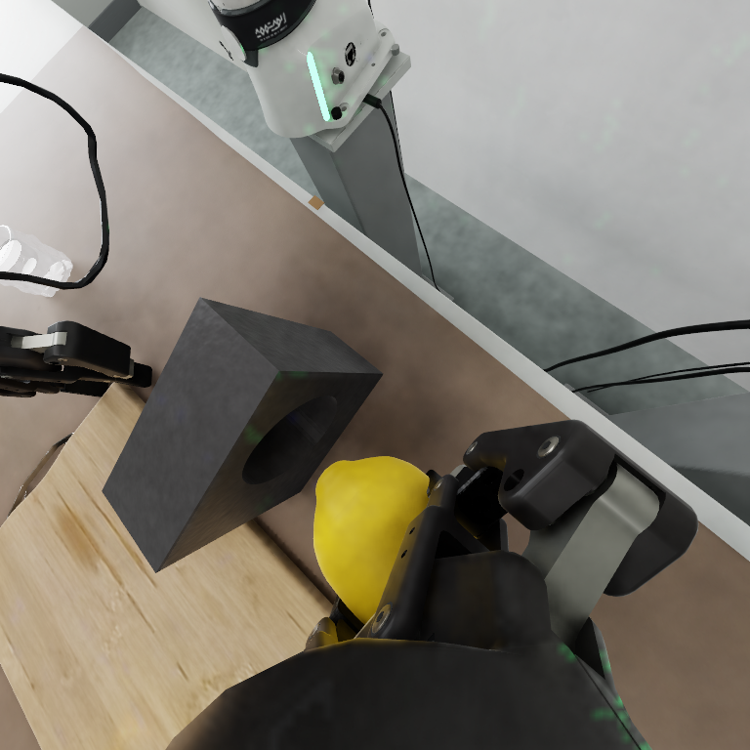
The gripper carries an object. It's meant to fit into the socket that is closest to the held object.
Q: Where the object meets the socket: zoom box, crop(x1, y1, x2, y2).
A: crop(110, 260, 430, 580)
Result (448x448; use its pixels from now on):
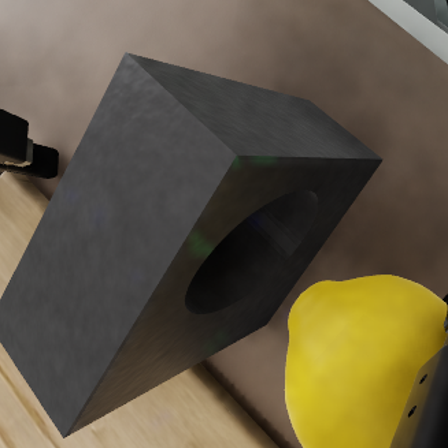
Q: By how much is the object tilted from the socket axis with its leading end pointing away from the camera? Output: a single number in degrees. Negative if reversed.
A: -10.1
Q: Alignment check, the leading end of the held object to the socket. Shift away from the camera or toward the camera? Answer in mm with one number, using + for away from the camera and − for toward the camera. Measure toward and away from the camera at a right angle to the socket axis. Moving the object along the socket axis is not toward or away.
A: 24.3
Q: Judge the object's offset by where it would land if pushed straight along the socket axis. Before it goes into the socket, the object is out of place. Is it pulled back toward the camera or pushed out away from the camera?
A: Pulled back
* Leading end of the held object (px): (301, 293)
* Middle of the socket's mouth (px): (258, 253)
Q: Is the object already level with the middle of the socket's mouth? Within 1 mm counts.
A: No
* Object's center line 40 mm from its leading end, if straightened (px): (389, 382)
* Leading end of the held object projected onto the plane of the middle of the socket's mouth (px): (243, 235)
